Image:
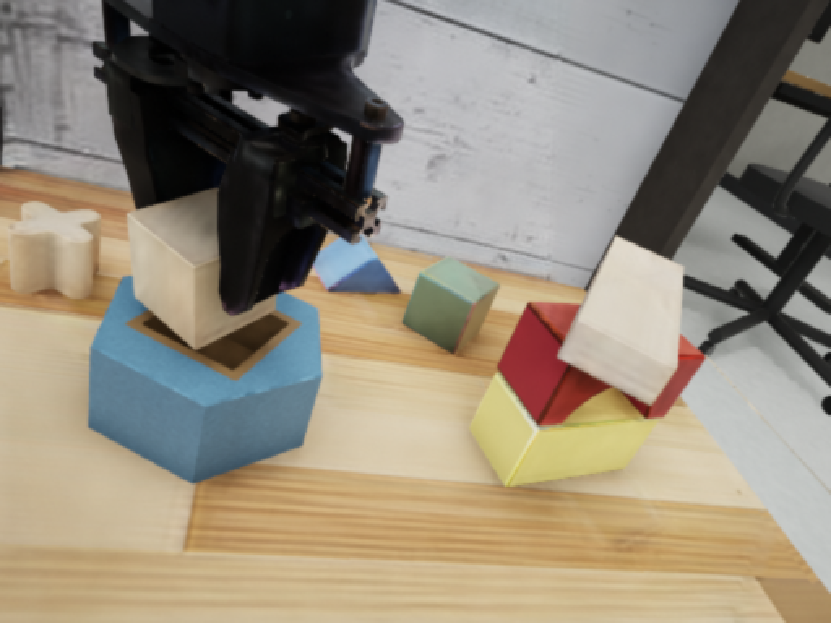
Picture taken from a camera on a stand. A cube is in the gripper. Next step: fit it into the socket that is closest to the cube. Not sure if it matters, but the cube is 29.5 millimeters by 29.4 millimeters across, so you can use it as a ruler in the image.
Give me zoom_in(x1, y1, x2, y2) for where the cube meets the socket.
zoom_in(50, 150, 330, 430)
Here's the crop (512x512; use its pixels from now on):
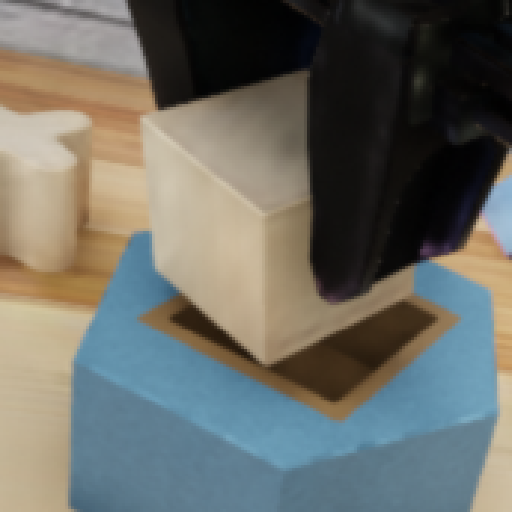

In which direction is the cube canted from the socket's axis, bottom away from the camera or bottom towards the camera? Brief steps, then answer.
Bottom at [287, 283]
20 mm back along its center line: [287, 186]
If it were straight, that would be at [302, 180]
The difference has a component of 6.7 px towards the camera
At about 3.1 px/mm, that's 6.7 / 3.1 = 2.2 mm
Its upper end leans asin(2.2 / 20) = 6° that way, so its bottom points away from the camera
Answer: Away

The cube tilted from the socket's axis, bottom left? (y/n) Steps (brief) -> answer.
Bottom at [287, 283]
20 mm back along its center line: [287, 186]
If it were straight, that would be at [302, 180]
The difference has a component of 13.7 px left
At about 6.77 px/mm, that's 13.7 / 6.77 = 2.0 mm
Its upper end leans asin(2.0 / 20) = 6° that way, so its bottom points right
Answer: No

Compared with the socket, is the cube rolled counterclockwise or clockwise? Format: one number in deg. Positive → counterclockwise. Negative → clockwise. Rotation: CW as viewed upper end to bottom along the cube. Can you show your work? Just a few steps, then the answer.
Across its bottom, its midline runs from [207, 318] to [358, 251]
Matched to the socket, that would run from [227, 331] to [339, 241]
So it's rolled about 17° clockwise
Answer: -17

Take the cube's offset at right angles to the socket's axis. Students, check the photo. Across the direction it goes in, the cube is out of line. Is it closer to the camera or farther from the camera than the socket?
Farther

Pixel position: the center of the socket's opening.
[311, 318]

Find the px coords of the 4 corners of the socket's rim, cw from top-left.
[166, 318], [290, 245], [439, 317], [335, 404]

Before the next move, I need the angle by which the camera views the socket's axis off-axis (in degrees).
54 degrees

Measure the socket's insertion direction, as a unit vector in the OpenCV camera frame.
[-0.30, 0.81, 0.50]

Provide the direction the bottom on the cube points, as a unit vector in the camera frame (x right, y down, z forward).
[-0.22, 0.76, 0.62]

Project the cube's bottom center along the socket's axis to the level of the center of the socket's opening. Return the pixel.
[283, 305]
